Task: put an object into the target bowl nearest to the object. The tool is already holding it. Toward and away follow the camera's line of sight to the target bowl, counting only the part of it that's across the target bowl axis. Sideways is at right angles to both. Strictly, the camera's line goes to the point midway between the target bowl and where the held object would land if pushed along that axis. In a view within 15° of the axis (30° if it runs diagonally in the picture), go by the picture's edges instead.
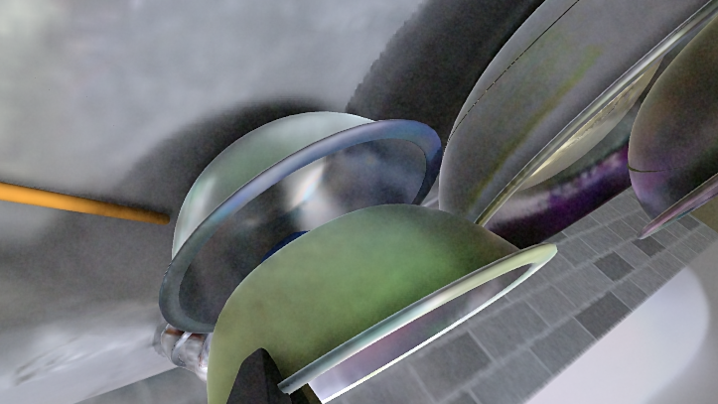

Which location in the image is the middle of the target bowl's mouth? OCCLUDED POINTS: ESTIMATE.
(309, 247)

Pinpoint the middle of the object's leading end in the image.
(314, 269)

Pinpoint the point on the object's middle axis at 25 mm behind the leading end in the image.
(342, 313)

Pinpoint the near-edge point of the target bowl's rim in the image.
(270, 187)

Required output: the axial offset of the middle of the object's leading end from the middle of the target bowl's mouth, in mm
15.0 mm

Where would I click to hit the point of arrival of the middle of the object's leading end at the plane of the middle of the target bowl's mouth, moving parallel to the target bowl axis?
(299, 245)

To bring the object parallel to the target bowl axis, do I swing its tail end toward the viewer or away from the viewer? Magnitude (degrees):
toward, 1°

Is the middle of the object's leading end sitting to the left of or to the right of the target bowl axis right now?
left

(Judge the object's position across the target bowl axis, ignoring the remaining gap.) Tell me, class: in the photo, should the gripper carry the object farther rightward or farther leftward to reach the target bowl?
It should carry it farther rightward.

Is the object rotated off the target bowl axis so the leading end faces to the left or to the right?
right

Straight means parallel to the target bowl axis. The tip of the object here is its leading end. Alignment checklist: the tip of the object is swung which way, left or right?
right

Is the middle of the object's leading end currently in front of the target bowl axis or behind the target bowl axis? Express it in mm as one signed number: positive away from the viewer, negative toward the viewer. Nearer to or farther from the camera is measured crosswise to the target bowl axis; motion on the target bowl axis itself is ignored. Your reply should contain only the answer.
-10.3

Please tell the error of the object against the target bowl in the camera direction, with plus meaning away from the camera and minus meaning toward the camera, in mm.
-10.3 mm
